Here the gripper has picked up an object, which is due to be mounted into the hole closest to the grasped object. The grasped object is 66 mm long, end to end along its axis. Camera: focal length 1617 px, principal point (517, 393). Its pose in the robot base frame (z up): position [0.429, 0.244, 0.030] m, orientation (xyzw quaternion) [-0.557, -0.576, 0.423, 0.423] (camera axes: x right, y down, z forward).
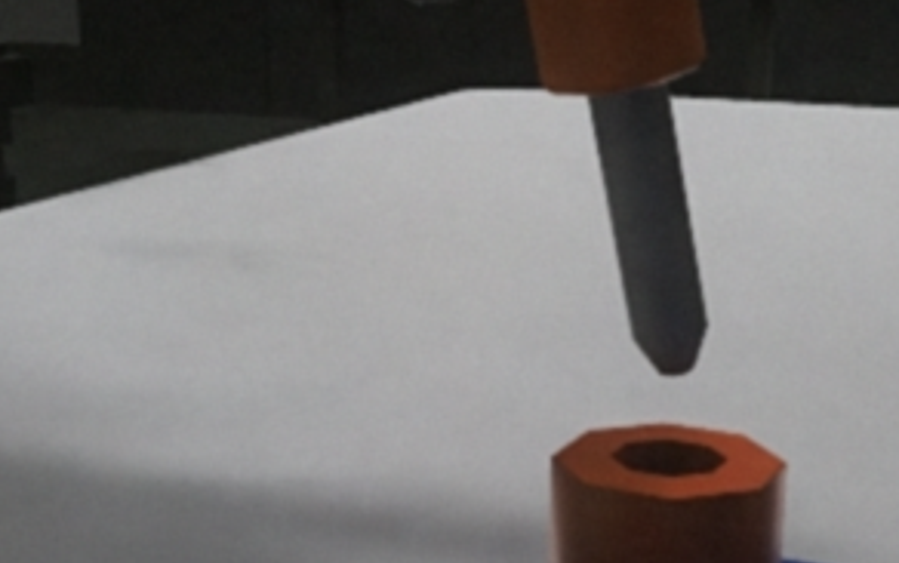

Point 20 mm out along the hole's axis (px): (678, 243)
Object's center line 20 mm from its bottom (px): (640, 161)
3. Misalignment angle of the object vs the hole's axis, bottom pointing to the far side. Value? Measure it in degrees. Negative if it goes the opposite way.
6
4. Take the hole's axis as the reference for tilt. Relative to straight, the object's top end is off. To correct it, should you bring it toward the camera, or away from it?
away
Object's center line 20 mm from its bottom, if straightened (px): (686, 154)
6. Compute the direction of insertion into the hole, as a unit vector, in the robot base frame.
[0.00, 0.00, -1.00]
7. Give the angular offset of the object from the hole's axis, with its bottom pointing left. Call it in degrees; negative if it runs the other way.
-12
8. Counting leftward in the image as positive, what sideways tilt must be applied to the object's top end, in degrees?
-12°
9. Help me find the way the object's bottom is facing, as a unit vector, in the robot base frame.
[-0.08, 0.21, -0.97]
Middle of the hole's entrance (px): (668, 457)
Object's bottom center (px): (676, 371)
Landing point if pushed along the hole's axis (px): (673, 447)
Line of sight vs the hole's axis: 71 degrees
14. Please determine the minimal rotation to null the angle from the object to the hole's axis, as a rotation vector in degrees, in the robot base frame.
[-12, -5, 0]
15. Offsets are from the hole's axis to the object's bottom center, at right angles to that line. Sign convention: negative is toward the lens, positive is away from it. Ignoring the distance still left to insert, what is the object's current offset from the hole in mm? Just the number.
2.9
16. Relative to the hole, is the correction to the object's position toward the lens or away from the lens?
Toward the lens
